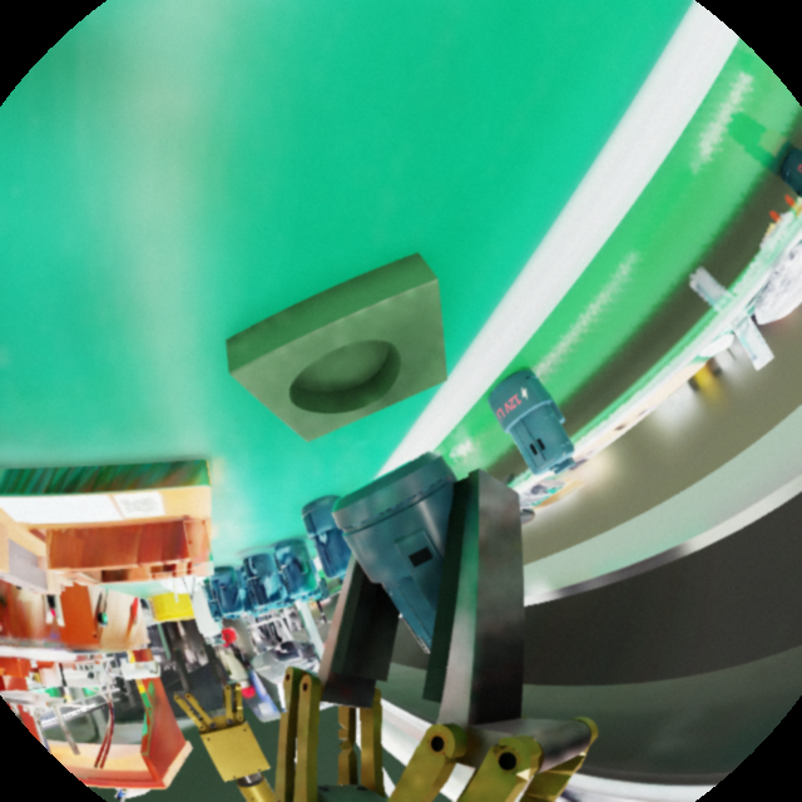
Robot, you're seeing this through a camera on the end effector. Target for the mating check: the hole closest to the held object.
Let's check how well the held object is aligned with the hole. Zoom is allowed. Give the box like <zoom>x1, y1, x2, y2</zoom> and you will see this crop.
<zoom>180, 240, 600, 660</zoom>
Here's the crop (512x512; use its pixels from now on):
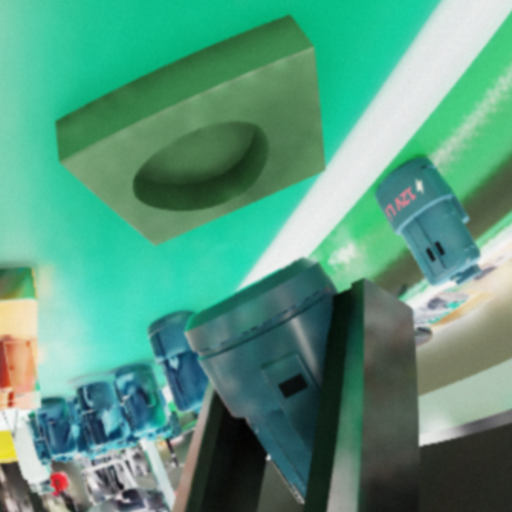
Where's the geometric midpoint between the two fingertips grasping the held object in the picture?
[305, 324]
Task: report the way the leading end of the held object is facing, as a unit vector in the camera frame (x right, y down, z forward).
[-0.48, -0.87, 0.15]
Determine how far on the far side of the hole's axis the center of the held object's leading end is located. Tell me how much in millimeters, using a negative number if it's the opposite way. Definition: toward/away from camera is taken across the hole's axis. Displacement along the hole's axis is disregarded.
+2.8
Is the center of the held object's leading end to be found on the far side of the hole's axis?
yes
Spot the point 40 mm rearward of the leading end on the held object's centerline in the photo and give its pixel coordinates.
[311, 399]
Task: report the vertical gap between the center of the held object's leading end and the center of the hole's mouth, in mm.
40.6 mm
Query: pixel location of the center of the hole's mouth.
[205, 172]
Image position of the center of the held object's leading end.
[247, 286]
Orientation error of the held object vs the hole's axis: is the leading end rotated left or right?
left
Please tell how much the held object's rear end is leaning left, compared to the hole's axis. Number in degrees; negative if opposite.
-6
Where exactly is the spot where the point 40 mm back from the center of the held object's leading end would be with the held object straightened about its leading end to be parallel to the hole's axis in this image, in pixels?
[301, 412]
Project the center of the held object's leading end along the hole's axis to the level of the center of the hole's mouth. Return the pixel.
[205, 177]
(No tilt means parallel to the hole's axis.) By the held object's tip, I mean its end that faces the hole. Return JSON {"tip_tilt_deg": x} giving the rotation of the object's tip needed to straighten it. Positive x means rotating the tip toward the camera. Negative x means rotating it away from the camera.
{"tip_tilt_deg": -18}
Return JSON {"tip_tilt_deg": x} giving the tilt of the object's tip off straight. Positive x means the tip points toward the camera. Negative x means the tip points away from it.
{"tip_tilt_deg": 18}
